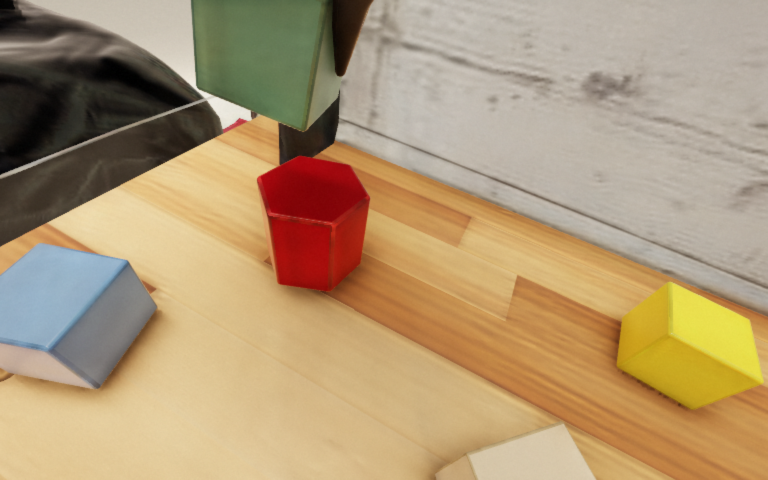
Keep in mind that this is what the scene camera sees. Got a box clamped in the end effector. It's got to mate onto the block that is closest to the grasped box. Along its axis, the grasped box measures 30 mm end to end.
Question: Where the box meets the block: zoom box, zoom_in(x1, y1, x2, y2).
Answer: zoom_in(110, 0, 470, 360)
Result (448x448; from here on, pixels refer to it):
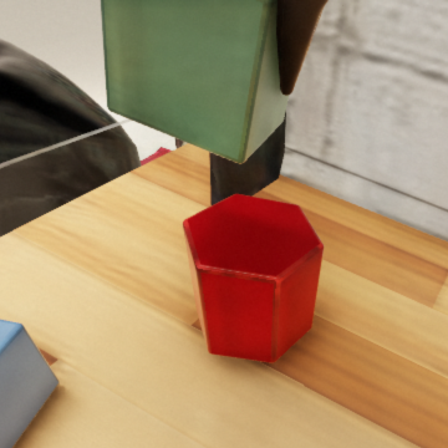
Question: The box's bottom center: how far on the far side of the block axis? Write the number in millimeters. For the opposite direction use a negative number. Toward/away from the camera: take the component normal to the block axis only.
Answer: -1
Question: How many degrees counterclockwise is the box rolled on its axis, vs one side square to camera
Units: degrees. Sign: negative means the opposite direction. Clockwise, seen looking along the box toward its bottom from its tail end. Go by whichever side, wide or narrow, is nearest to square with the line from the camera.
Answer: -22
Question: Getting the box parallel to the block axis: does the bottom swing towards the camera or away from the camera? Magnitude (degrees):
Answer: 0 degrees
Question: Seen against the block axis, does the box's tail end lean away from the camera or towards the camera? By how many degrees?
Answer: 0 degrees
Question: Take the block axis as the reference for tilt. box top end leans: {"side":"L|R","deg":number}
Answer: {"side":"R","deg":10}
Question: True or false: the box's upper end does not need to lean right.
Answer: true
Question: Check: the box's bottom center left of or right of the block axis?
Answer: Left
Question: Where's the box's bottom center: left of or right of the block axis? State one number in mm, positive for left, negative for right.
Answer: 11
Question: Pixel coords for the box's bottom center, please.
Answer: (205, 118)
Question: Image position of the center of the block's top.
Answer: (253, 231)
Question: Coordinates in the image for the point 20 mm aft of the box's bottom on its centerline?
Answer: (215, 19)
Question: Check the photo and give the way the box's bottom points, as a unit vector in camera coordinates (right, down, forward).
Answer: [-0.31, 0.68, 0.66]
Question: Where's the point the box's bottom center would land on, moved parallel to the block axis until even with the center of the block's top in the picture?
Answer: (216, 234)
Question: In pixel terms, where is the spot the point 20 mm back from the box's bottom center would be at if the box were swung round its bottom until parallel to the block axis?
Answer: (195, 15)
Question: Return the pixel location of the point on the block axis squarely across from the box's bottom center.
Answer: (252, 118)
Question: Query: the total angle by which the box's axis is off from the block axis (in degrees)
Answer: 10 degrees
